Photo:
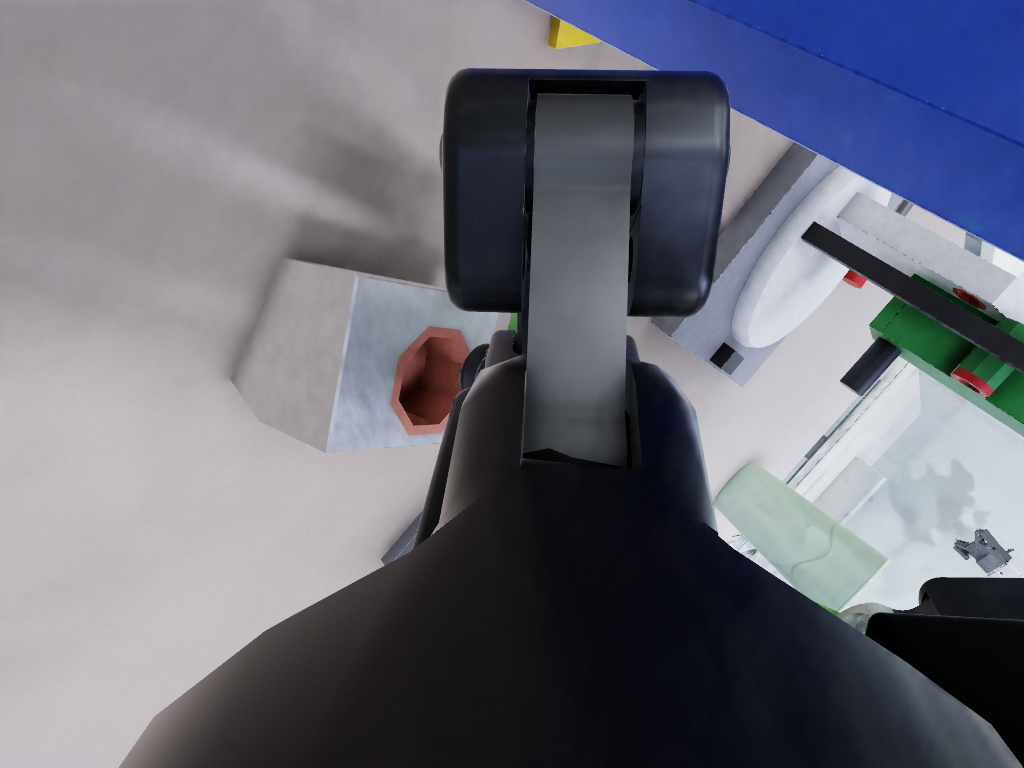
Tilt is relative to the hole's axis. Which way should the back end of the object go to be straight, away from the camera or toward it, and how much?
Away from the camera, 4 degrees.
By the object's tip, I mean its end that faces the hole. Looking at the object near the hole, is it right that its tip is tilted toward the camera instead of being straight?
No
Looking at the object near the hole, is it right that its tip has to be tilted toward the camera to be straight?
Yes
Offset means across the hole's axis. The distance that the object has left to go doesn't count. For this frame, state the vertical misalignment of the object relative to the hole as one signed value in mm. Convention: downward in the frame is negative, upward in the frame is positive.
+6.2 mm
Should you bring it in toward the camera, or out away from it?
In toward the camera
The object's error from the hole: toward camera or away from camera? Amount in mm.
Away from camera, 3.4 mm.
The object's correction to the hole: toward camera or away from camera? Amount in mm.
Toward camera, 3.4 mm.
